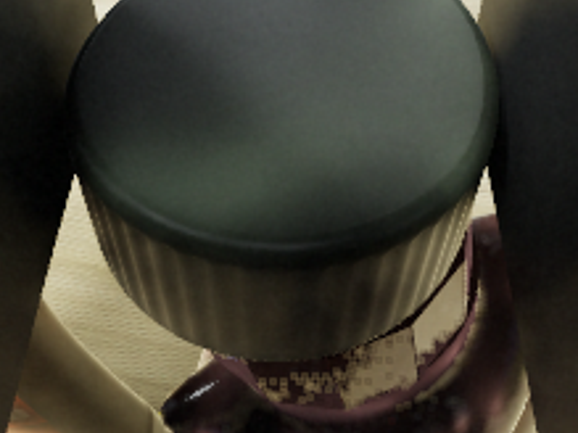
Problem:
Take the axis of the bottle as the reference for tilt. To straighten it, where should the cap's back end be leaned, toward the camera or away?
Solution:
It should be leaned away from the camera.
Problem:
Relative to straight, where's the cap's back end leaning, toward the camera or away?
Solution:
It's leaning toward the camera.
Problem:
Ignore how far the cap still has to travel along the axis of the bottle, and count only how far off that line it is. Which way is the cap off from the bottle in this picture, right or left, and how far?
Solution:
Left, 2 mm
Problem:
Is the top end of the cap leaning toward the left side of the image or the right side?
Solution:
Right side
